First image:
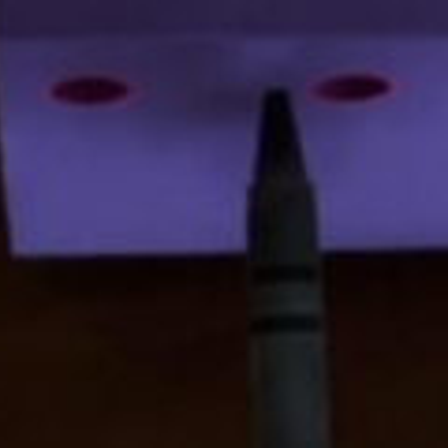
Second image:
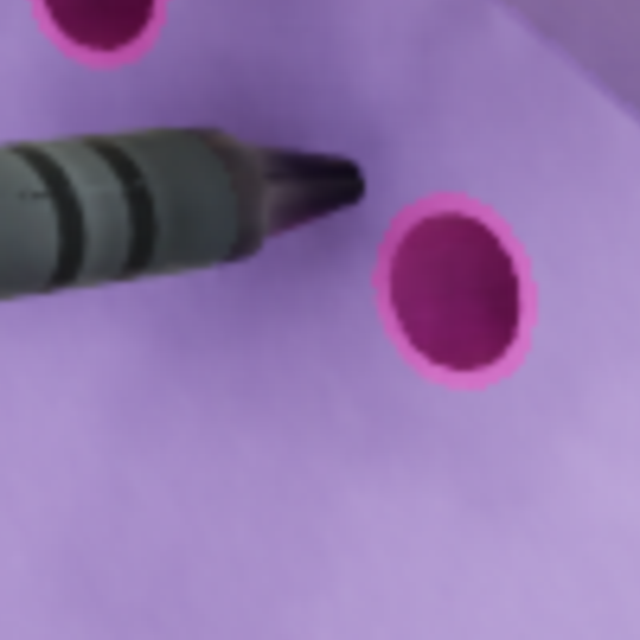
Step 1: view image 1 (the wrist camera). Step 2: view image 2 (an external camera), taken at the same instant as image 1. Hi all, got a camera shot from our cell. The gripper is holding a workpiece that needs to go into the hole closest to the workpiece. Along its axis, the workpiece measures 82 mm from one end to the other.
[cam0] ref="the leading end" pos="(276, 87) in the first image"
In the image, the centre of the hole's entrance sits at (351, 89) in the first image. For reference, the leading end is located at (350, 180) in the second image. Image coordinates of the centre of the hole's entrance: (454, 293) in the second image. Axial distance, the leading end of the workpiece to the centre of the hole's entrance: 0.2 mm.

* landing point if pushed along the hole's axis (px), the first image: (276, 86)
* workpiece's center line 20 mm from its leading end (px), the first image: (283, 255)
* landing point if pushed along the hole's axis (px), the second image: (353, 180)
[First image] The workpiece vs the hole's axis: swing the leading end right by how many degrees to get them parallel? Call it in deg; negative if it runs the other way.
-1
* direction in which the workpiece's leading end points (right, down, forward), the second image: [0.55, 0.00, 0.83]
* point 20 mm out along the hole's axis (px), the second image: (232, 329)
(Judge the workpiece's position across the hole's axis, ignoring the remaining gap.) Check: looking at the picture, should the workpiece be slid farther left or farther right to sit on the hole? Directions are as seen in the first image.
Farther right
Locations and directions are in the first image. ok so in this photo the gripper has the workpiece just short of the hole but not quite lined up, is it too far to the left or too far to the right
too far to the left
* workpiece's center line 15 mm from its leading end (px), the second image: (179, 204)
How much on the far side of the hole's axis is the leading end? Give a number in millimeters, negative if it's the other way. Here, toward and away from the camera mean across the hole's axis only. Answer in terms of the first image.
-2.6
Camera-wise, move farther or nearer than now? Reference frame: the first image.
Farther
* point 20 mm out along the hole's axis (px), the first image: (363, 253)
